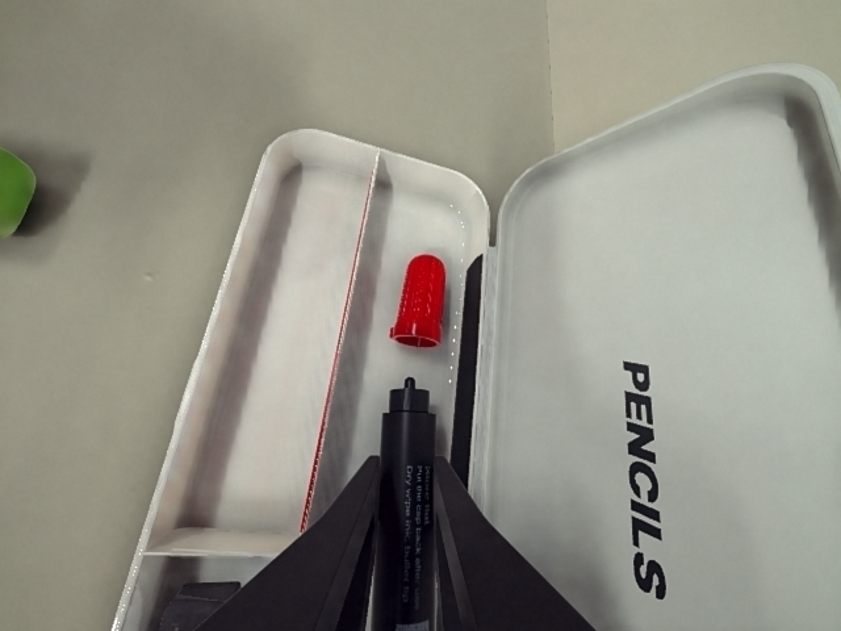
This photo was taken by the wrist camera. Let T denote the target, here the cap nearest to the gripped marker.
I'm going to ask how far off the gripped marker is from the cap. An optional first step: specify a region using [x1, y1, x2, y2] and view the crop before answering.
[230, 300, 510, 580]
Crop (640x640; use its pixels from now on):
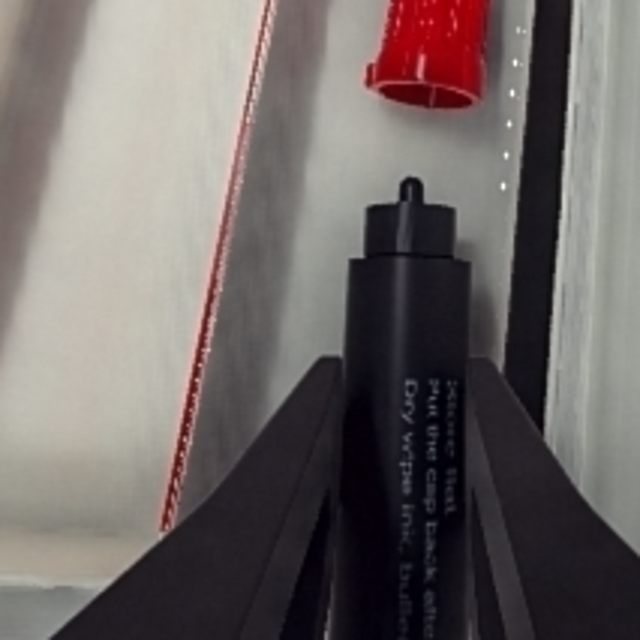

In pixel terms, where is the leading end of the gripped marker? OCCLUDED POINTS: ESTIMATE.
(412, 175)

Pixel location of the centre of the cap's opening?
(425, 96)

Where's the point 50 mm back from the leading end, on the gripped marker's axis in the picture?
(401, 561)

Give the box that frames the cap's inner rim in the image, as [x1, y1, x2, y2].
[378, 83, 472, 108]

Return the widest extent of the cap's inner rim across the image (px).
95 px

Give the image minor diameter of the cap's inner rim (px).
22 px

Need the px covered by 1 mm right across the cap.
6.3

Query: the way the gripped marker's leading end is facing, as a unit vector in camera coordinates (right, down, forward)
[0.02, -0.94, 0.34]

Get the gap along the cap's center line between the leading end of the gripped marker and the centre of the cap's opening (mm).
13.0 mm

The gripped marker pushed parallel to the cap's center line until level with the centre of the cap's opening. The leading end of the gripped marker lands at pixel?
(423, 92)

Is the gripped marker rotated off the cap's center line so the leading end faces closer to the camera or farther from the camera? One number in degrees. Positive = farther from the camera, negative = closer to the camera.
2

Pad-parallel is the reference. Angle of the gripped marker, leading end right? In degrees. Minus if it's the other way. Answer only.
1

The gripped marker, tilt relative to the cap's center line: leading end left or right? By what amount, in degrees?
left, 6 degrees

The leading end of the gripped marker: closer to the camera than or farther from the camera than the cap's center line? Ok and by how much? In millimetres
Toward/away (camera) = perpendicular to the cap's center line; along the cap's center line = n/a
closer, 2.3 mm
